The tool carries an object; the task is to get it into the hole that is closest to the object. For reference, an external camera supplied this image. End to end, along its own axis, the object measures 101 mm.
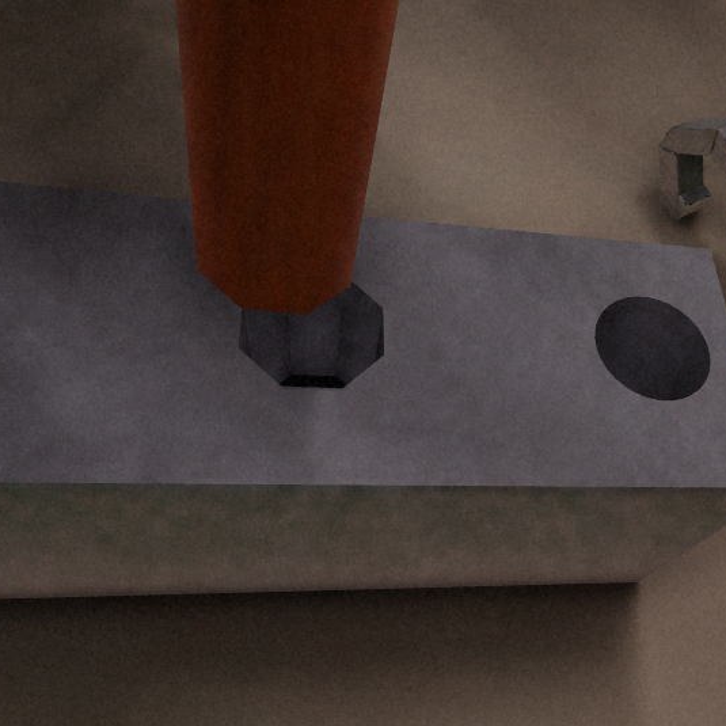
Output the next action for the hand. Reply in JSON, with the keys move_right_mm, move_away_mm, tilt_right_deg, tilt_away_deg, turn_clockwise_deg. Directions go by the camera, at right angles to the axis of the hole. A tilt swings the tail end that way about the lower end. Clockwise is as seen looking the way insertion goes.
{"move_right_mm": 3.9, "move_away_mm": 2.8, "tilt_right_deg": -4, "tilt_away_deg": -5, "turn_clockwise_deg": 0}

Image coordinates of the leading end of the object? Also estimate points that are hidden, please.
[277, 258]

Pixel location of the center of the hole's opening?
[313, 327]

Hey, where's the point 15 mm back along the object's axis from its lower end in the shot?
[283, 134]

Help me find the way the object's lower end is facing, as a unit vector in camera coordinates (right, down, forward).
[-0.27, 0.52, 0.81]

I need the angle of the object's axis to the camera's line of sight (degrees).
45

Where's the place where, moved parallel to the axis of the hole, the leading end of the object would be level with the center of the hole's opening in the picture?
[282, 345]
